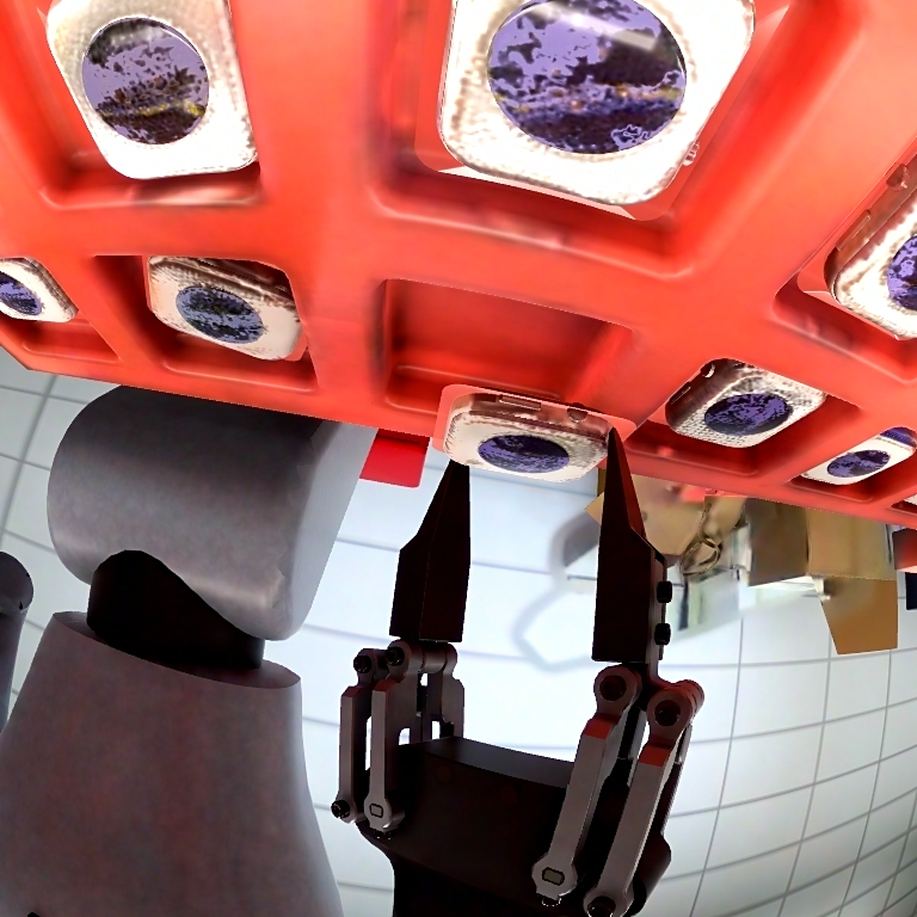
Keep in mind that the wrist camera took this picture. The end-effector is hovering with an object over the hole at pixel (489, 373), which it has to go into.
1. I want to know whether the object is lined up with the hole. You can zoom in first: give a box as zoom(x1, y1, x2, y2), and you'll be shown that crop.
zoom(220, 170, 740, 690)
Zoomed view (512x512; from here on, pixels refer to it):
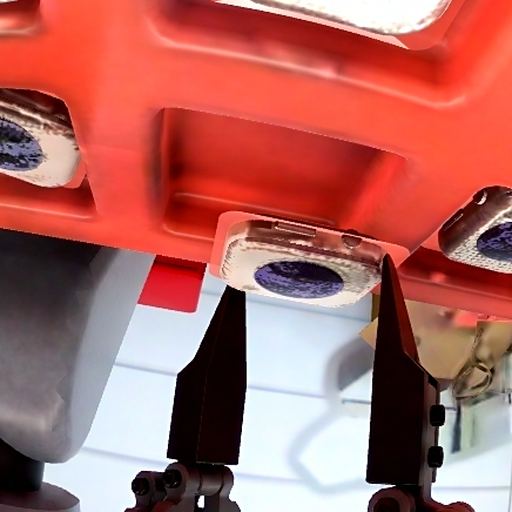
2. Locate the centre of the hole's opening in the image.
[265, 200]
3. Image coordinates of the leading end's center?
[302, 251]
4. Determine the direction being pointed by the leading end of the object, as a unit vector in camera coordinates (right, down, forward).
[0.15, -0.92, 0.37]
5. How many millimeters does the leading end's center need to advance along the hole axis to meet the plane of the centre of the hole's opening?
1.3 mm
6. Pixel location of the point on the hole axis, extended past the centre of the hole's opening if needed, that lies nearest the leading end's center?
[264, 204]
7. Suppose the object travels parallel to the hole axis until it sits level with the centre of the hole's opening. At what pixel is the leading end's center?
[302, 247]
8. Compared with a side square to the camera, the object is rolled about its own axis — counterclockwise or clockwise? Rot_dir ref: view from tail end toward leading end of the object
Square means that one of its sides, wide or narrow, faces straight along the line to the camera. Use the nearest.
Clockwise
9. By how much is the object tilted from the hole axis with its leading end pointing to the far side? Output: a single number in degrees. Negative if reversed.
1.6
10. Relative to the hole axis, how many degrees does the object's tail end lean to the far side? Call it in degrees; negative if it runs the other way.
-1.6
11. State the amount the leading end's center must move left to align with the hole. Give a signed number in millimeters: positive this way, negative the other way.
11.4
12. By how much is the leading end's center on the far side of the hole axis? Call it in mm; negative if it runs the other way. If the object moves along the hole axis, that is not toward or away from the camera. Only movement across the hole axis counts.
24.5
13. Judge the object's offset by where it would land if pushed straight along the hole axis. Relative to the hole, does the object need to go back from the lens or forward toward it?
Forward toward the lens, 24.5 mm.
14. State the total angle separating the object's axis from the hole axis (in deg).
1.7°
